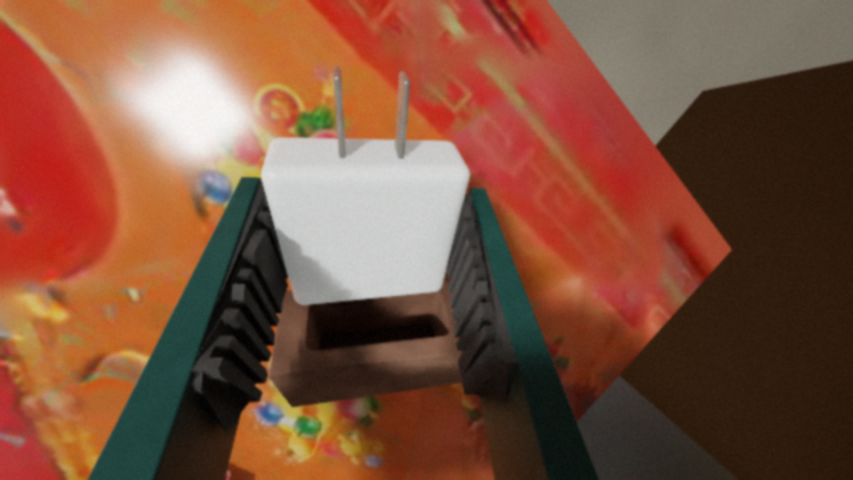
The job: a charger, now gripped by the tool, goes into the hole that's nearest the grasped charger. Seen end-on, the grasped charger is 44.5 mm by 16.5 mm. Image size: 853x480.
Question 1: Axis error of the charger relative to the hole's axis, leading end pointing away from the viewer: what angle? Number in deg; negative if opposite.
-5
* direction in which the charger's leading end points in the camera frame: [-0.12, 0.73, 0.67]
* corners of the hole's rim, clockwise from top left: (308, 300), (441, 289), (452, 335), (304, 351)
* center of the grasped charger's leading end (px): (370, 281)

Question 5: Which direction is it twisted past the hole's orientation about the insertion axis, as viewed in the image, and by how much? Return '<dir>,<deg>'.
counterclockwise,2

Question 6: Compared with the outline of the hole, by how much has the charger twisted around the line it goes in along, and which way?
Anticlockwise, 2°.
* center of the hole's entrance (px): (379, 317)

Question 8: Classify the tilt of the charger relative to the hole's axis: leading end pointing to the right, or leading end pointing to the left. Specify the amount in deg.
left, 1°
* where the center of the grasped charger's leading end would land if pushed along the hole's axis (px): (371, 296)

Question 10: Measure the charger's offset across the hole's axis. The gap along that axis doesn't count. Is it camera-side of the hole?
No.

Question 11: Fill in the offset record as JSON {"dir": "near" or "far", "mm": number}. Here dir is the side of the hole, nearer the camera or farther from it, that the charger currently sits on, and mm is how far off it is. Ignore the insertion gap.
{"dir": "far", "mm": 8.2}

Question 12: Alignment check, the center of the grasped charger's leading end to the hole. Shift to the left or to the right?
right

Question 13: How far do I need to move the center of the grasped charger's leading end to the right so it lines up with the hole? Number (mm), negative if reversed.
2.8
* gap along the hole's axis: 8.9 mm

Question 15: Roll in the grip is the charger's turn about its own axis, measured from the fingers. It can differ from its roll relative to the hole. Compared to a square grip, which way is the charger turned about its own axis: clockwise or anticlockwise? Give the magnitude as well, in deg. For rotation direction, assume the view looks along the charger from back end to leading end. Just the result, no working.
anticlockwise, 6°
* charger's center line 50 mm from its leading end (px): (371, 132)

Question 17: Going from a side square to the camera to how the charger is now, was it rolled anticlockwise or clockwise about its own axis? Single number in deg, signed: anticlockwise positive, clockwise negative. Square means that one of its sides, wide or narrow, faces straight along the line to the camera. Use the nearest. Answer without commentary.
5
